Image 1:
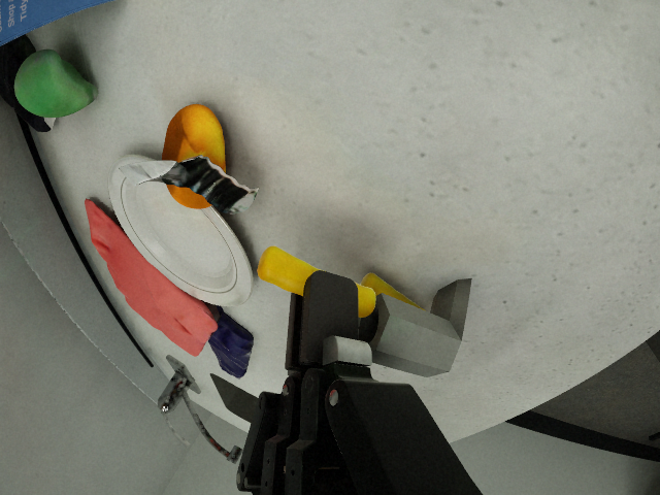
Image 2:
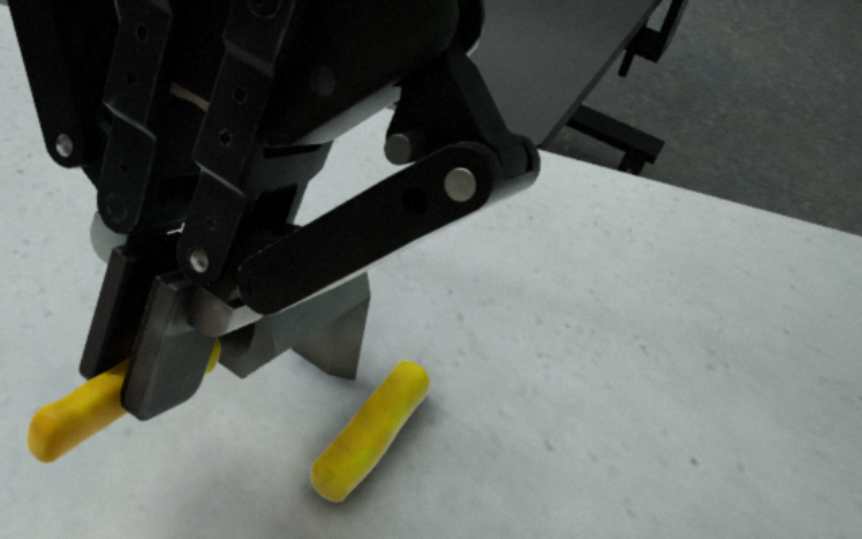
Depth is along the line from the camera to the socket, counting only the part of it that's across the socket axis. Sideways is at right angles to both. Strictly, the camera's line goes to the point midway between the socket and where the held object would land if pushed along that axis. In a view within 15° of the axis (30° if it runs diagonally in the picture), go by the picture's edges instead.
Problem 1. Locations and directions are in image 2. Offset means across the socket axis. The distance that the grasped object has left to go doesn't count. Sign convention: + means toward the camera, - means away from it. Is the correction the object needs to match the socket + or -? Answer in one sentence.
The correction is +.
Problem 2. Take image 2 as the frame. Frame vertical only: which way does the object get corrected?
Toward the top
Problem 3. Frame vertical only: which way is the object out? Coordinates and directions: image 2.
Toward the bottom
